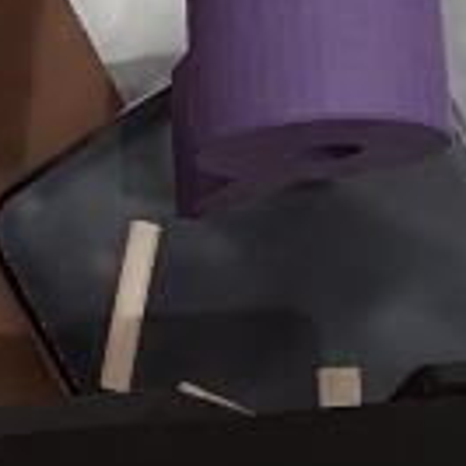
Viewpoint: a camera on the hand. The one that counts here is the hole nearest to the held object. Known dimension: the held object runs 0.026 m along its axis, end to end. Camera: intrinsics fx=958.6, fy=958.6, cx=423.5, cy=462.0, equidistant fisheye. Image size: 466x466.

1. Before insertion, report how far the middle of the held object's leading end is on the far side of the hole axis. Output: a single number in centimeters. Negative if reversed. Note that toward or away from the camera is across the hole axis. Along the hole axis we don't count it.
-0.16

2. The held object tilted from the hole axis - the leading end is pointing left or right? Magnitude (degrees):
0°

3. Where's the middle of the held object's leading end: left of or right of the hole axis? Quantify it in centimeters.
Left, 0.03 cm

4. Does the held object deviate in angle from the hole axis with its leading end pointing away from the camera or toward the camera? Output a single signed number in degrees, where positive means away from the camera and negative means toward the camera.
0
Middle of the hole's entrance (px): (323, 152)
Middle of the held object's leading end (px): (337, 368)
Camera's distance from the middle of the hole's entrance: 11.7 cm
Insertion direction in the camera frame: [-0.08, -0.99, -0.10]
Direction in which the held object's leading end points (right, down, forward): [-0.08, -0.99, -0.10]
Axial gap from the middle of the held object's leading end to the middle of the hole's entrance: 2.61 cm
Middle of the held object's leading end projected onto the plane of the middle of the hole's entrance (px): (321, 150)
